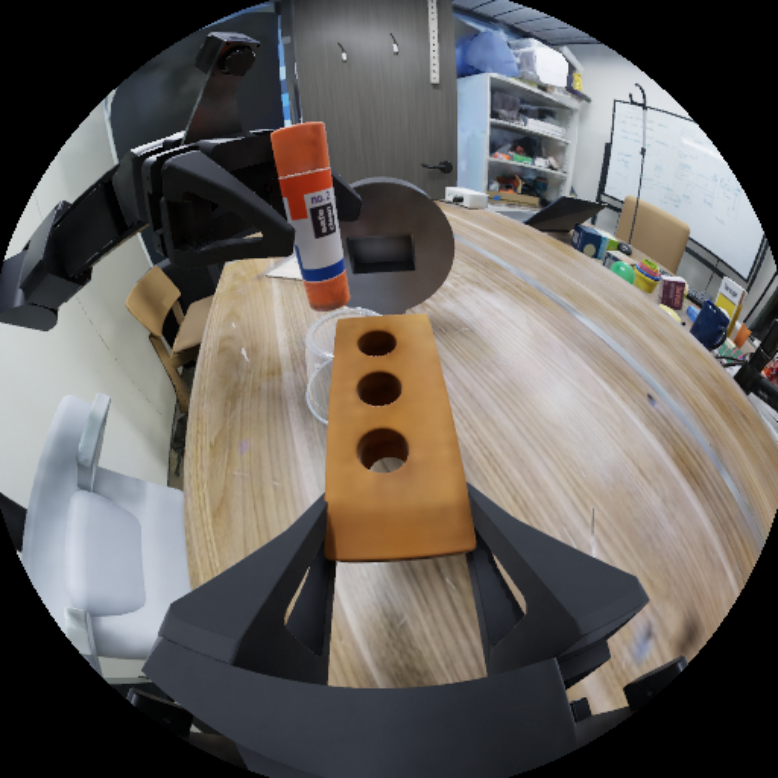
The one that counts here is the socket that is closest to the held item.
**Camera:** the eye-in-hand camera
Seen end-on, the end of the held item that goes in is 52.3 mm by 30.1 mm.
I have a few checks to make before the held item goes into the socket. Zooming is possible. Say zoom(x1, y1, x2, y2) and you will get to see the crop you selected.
zoom(160, 210, 640, 690)
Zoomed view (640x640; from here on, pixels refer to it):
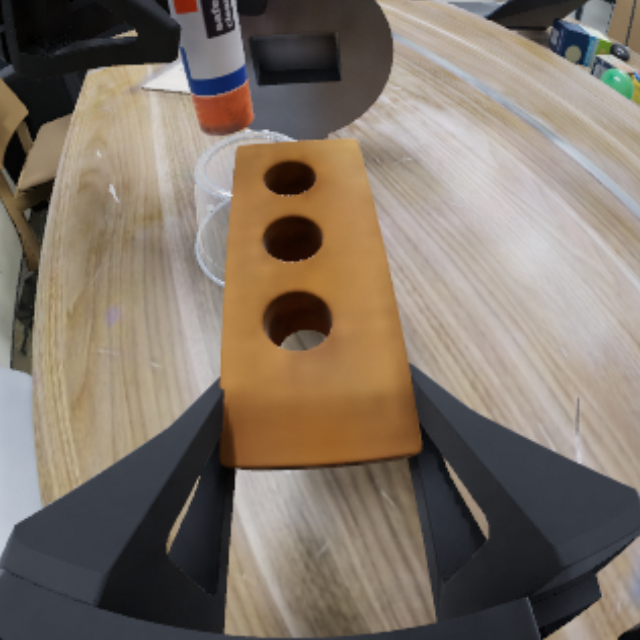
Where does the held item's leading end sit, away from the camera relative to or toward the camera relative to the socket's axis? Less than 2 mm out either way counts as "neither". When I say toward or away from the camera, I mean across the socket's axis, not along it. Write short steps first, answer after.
Leading end at [300, 166], socket at [296, 59]
Gap along the axis ≈ 94.6 mm
Pushed straight in, it lands at [297, 77]
Its miss has a component of 18.7 px away from the camera
Scale that way ≈ 1.42 px/mm
Offset = 18.7 / 1.42 = 13.2 mm
So: Away
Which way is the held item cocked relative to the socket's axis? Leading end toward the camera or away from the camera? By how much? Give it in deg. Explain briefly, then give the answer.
If it were straight, the held item would be seen about 38° from end-on
It's seen about 42° from end-on
Its tail end leans 42 - 38 = 4° away from the camera, so its leading end points toward the camera
So: Toward, 4°
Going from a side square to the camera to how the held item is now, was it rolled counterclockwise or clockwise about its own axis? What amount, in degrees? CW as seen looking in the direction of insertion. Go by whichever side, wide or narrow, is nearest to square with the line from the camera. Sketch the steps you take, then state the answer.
Across its leading end, its midline runs from [241, 170] to [359, 163]
Square to the camera, that would run from [241, 171] to [359, 163]
So it's rolled about 1° clockwise
So: Clockwise, 1°
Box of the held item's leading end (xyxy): [236, 136, 362, 194]
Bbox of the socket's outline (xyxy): [248, 31, 341, 86]
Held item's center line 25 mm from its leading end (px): [303, 209]
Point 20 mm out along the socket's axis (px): [296, 71]
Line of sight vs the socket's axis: 21°
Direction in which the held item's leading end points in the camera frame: [-0.05, -0.80, 0.60]
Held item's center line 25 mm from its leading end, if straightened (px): [302, 206]
